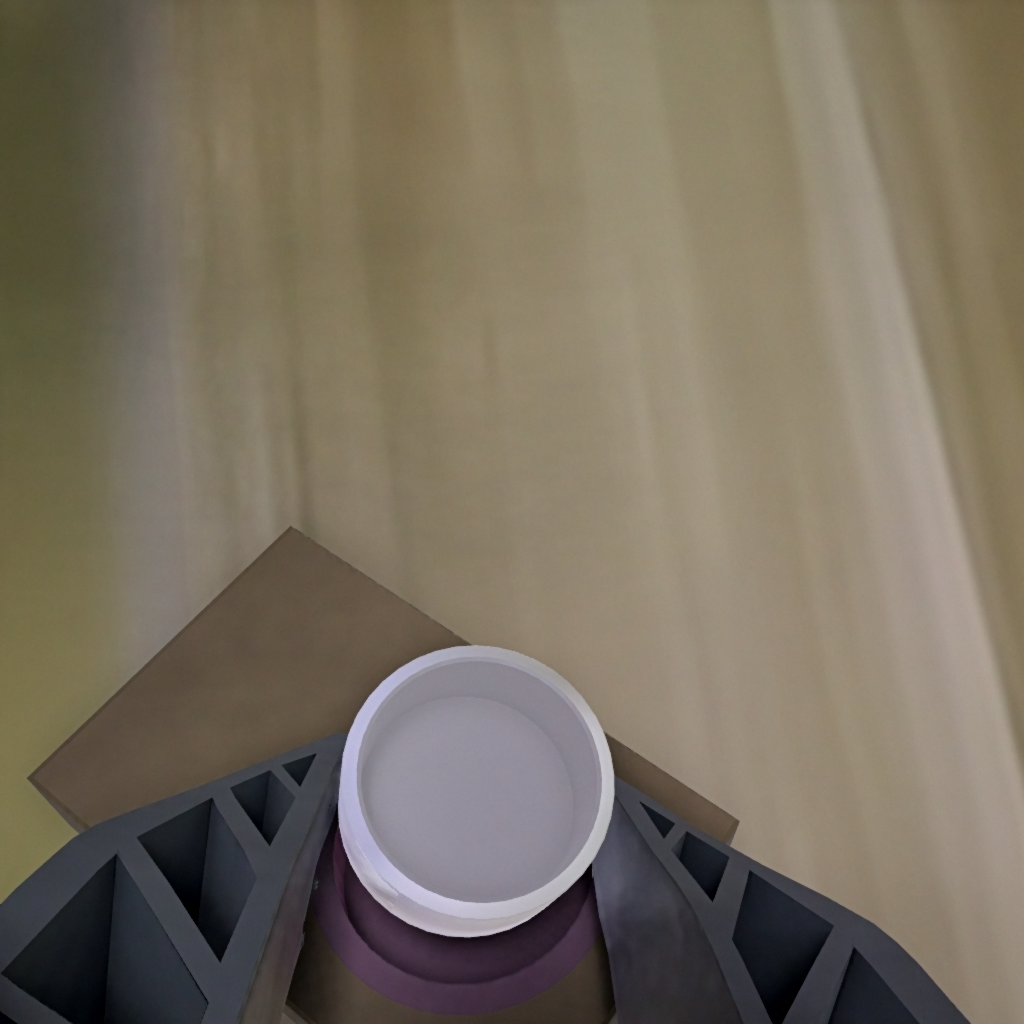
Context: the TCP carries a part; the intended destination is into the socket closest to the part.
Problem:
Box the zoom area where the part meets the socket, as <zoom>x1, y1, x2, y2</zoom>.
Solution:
<zoom>210, 444, 790, 1024</zoom>
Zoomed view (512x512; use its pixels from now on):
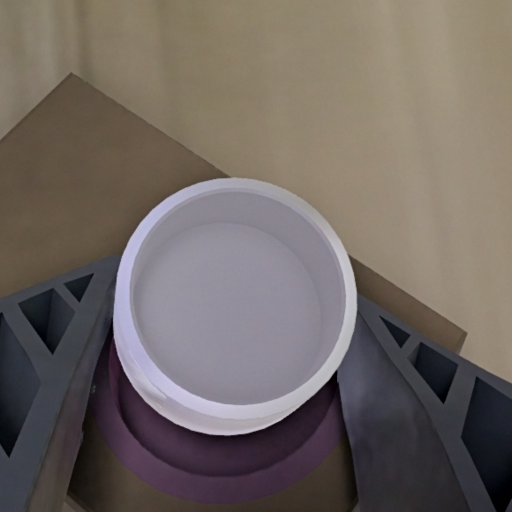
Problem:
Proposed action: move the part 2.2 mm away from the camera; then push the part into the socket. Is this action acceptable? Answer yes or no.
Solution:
No. That move goes the wrong way. Swing the part's rear end 9° left and 10° away from the camera, pivoting on its leading end. Move the part 2.2 mm towards the camera. Then guide it straight in.
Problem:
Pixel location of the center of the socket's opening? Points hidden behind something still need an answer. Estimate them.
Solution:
(224, 355)
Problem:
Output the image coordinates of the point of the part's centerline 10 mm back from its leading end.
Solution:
(234, 300)
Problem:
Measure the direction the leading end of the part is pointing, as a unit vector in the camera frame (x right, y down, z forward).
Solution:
[-0.16, 0.46, 0.88]
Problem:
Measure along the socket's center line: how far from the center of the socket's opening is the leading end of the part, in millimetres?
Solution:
6.2 mm
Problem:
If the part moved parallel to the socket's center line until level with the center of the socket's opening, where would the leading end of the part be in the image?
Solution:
(226, 337)
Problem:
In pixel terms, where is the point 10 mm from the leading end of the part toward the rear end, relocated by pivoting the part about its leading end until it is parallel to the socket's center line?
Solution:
(219, 287)
